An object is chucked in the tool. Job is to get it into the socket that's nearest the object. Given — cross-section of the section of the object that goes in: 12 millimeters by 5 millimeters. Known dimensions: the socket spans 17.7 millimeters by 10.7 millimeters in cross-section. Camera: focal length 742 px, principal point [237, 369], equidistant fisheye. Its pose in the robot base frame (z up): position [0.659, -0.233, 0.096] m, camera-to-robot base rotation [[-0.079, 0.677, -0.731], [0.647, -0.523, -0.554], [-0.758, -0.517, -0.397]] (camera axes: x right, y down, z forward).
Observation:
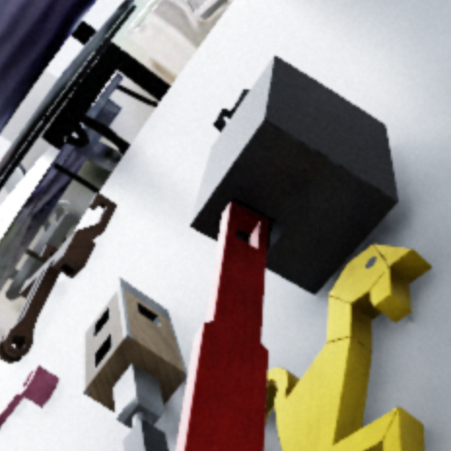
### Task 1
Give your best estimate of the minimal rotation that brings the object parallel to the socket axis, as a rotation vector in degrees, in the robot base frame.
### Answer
[0, 0, -2]

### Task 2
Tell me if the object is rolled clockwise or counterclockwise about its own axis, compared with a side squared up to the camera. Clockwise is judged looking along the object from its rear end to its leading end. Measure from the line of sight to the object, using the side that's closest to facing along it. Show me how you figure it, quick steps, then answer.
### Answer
Across its leading end, its midline runs from [230, 202] to [262, 218]
Square to the camera, that would run from [228, 208] to [264, 212]
So it's rolled about 23° clockwise
=> clockwise

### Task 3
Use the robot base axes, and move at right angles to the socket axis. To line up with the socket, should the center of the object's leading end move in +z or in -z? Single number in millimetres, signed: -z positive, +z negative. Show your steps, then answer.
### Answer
Move right ≈ 2.1 mm, along [0.02, 0.55, -0.84]
Move away from the camera ≈ 5.7 mm, along [-0.02, -0.84, -0.55]
z: 2.1 × -0.84 + 5.7 × -0.55 = -4.9 mm
=> 4.9

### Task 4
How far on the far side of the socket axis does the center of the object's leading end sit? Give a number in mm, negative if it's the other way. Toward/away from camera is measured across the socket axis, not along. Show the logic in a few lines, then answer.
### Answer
Leading end at [246, 210], socket at [251, 224]
Gap along the axis ≈ 2.0 mm
Pushed straight in, it lands at [246, 206]
Its miss has a component of 16.9 px toward the camera
Scale that way ≈ 2.96 px/mm
Offset = 16.9 / 2.96 = 5.7 mm
=> -5.7

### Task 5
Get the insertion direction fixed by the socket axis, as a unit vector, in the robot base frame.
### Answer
[-1.00, 0.03, 0.00]

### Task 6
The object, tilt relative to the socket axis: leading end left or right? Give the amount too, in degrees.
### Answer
2 degrees left

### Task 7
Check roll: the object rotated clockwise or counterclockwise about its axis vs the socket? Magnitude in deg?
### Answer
3 degrees counterclockwise

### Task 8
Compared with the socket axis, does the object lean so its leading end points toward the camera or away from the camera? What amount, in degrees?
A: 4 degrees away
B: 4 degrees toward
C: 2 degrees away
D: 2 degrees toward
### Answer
C

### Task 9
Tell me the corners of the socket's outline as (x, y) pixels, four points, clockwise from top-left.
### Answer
[234, 196], [287, 226], [267, 251], [215, 223]

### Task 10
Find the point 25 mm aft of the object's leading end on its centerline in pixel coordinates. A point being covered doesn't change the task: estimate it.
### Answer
[240, 260]

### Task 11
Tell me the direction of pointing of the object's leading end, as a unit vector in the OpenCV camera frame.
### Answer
[0.06, -0.67, 0.74]

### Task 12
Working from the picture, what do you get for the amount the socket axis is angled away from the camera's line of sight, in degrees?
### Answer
33
